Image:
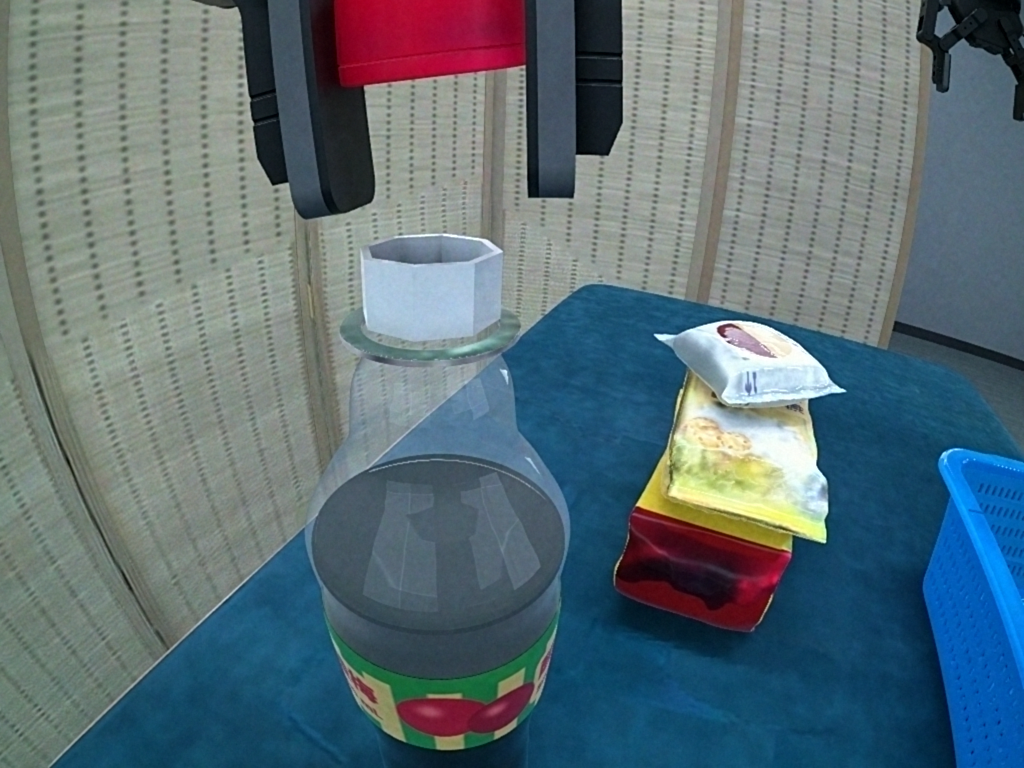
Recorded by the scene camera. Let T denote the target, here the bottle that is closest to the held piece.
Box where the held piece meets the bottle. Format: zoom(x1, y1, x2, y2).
zoom(260, 0, 730, 470)
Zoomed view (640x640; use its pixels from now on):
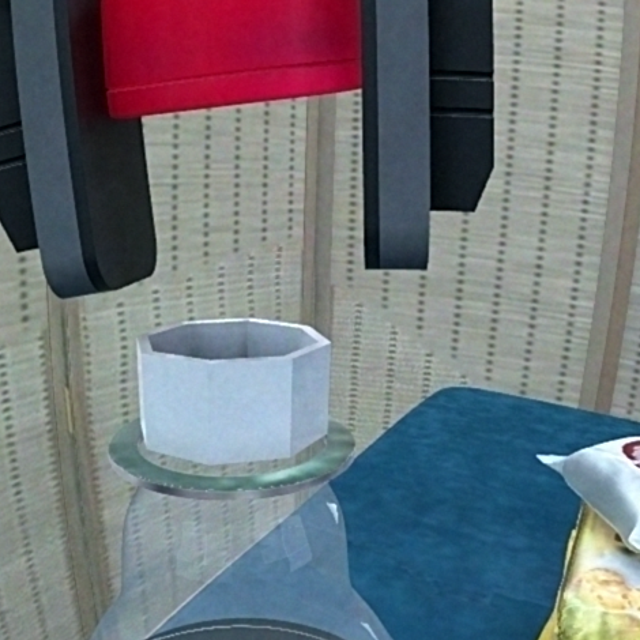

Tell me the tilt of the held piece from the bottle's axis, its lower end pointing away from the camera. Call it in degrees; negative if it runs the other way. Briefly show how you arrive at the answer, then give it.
Lower end at (239, 96)
10 mm back along its center line: (231, 17)
If it were straight, that would be at (242, 18)
The difference has a component of 2.8 px closer to the camera
At about 1.7 px/mm, that's 2.8 / 1.7 = 1.6 mm
Its upper end leans asin(1.6 / 10) = 9° that way, so its lower end points farther from the camera
Answer: 9

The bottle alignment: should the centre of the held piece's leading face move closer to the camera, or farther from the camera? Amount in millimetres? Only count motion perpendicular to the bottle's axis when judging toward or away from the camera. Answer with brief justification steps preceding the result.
Lower end at (239, 96), bottle at (231, 337)
Gap along the axis ≈ 30.5 mm
Pushed straight on, it lands at (234, 338)
Its miss has a component of 0.4 px closer to the camera
Scale that way ≈ 1.78 px/mm
Offset = 0.4 / 1.78 = 0.2 mm
Answer: 0.2 mm farther

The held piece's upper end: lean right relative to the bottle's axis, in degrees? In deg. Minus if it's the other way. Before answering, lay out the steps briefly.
Lower end at (239, 96)
10 mm back along its center line: (231, 17)
If it were straight, that would be at (242, 18)
The difference has a component of 11.4 px left
At about 8.58 px/mm, that's 11.4 / 8.58 = 1.3 mm
Its upper end leans asin(1.3 / 10) = 7° that way, so its lower end points right
Answer: -7
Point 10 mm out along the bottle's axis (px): (231, 260)
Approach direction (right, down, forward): [-0.05, 0.88, 0.47]
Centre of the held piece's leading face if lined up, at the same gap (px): (235, 96)
